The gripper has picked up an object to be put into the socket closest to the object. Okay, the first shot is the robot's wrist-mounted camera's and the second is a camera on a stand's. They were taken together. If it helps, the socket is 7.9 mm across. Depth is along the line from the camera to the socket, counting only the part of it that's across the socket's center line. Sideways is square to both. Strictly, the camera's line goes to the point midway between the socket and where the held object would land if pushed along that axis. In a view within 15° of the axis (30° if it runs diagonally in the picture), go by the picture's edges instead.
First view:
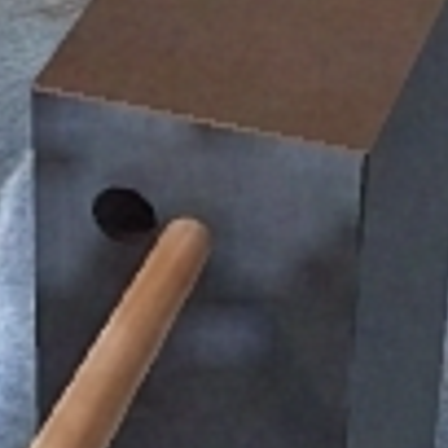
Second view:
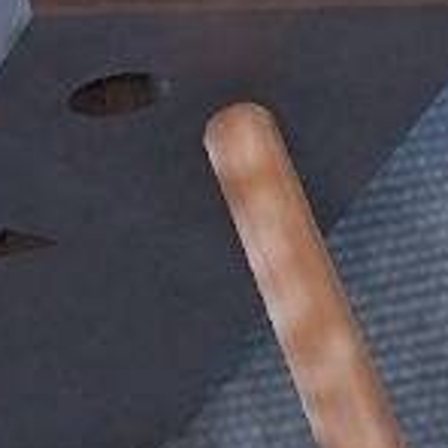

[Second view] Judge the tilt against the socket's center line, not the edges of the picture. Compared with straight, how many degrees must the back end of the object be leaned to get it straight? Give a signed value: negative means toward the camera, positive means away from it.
+8.7°
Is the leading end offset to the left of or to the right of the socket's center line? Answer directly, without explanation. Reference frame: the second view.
right
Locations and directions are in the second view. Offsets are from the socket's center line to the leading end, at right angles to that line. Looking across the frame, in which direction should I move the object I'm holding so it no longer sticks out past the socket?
To the left.
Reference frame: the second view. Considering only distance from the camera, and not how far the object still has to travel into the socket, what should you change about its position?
Move it closer to the camera
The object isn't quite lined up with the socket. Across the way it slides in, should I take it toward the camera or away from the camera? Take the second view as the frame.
toward
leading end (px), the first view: [190, 236]
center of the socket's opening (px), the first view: [124, 216]
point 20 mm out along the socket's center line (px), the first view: [64, 313]
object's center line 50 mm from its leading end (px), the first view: [76, 435]
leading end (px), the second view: [233, 116]
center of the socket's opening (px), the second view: [117, 95]
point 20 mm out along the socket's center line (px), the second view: [161, 332]
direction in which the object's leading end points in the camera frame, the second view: [-0.33, -0.78, 0.53]
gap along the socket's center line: 3 mm
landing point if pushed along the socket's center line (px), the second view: [228, 86]
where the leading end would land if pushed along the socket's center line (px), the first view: [197, 224]
